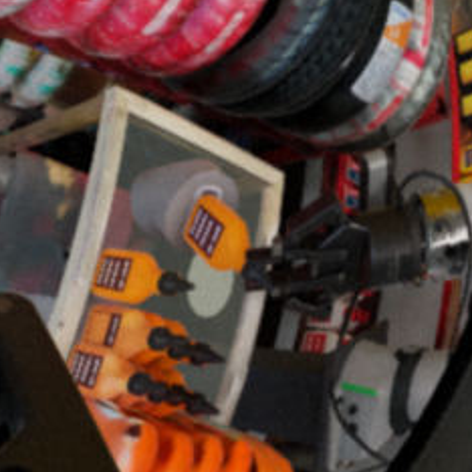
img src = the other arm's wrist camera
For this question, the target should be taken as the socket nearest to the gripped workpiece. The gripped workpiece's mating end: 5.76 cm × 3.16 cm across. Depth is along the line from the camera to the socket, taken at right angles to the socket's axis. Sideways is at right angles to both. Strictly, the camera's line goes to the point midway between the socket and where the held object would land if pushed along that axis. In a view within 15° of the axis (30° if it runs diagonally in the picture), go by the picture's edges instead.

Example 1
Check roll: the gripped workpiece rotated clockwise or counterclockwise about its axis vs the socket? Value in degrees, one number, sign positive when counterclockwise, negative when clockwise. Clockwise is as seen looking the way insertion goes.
-7

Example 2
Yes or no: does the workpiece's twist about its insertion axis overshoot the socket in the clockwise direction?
Yes

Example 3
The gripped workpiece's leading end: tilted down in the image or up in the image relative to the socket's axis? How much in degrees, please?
Down, 4 degrees

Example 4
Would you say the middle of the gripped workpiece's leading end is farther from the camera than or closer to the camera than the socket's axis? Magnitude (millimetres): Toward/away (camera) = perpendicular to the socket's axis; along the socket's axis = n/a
Can't tell exactly from this view: probably between 11.0 mm closer and 2.0 mm farther. I'd look again from closer, or from another side.

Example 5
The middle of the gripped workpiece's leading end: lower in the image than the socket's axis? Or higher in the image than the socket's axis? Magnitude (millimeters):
Hard to tell from this view: probably between 0.0 mm and 10.0 mm lower. I'd look again from closer, or from another side.

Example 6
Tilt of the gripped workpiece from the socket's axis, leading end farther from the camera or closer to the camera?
Closer

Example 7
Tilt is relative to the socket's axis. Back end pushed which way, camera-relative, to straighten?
Toward the camera.
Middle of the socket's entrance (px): (202, 213)
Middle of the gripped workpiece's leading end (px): (199, 217)
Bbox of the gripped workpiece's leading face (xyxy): [184, 195, 214, 238]
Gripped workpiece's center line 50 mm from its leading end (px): (220, 237)
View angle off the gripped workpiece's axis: 42 degrees
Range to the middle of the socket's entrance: 72.9 cm

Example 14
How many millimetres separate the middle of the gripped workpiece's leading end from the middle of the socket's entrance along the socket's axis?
Hard to tell at this size: roughly 0 to 58 mm. A closer look would help.
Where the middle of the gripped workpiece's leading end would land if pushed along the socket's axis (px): (198, 215)
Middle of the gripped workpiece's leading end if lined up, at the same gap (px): (204, 215)
